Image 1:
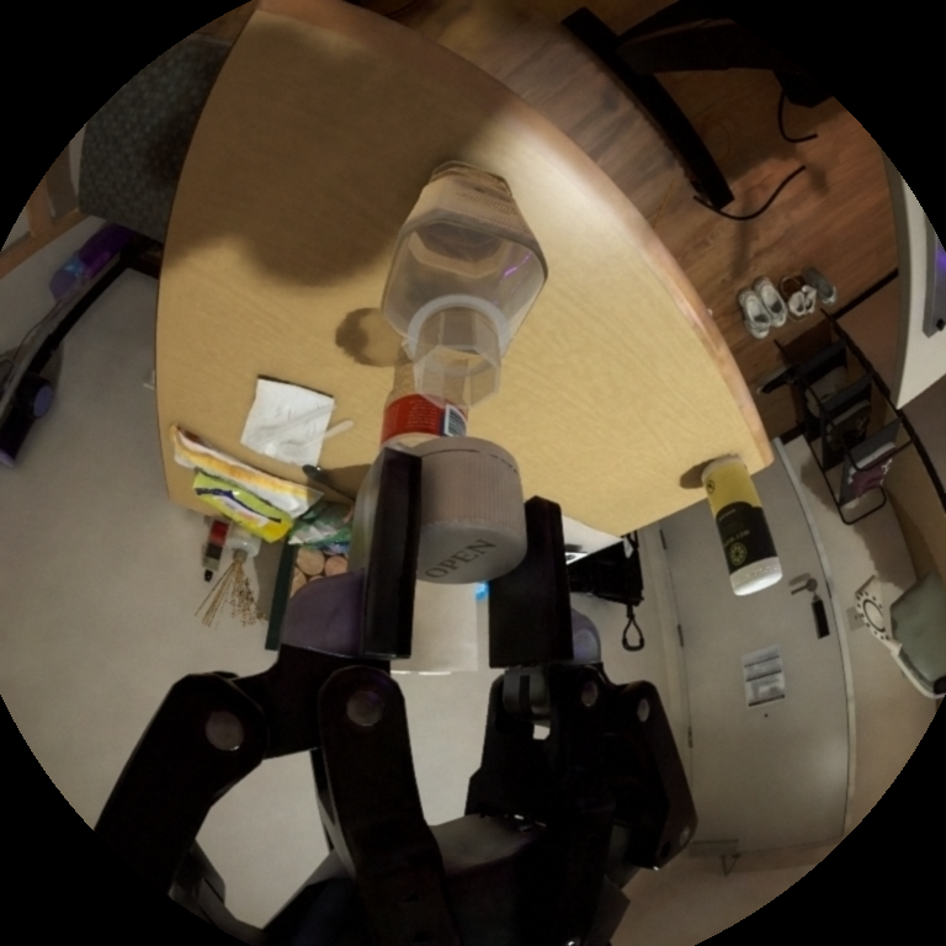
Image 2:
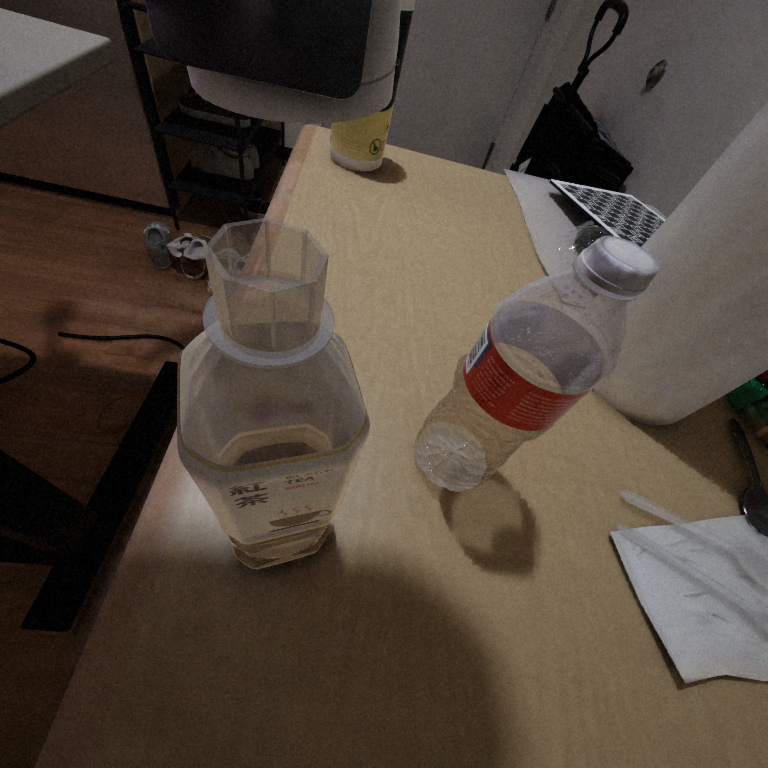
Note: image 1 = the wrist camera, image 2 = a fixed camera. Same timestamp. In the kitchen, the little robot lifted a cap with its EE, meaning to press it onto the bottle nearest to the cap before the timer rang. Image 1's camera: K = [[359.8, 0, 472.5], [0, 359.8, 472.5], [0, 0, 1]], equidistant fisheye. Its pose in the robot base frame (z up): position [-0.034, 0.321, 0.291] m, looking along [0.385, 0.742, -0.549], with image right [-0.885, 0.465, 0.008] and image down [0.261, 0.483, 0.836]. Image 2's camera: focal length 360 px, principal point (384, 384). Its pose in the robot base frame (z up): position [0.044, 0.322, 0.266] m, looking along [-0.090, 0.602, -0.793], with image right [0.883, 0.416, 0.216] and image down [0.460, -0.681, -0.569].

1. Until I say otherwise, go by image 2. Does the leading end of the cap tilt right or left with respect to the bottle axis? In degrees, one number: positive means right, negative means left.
6
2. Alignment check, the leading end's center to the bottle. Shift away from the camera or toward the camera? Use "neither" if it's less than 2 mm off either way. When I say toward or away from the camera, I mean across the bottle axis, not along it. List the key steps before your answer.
Image 2: leading end at (295, 84), bottle at (269, 251)
Image 1: leading end at (455, 480), bottle at (457, 379)
Let g be the gap along the axis, d the offset away from image 2's camera, and s the offset to the right in image 2
s ≈ 5.1 mm
In image 2 it looks 25.5 mm out along the axis: 0.81 g + 0.59 d - 0.02 s = 25.5
In image 1 it looks 0.2 mm across the axis (right is positive): 0.91 d - 0.41 s = 0.2
Solving: g = 29.8 mm, d = 2.5 mm
Answer: toward
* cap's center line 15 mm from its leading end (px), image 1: (457, 535)
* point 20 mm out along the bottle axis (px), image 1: (455, 434)
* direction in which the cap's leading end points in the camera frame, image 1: [-0.06, -0.78, 0.63]
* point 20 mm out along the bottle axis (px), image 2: (264, 152)
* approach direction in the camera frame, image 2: [-0.22, 0.57, 0.79]
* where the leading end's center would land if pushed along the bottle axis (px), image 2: (293, 246)
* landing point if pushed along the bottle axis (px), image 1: (457, 394)
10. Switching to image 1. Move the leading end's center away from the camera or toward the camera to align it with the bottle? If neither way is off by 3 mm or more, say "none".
toward
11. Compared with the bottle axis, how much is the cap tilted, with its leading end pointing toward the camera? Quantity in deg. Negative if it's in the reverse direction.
-6
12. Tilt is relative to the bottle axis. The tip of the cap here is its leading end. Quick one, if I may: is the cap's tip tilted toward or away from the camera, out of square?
Away
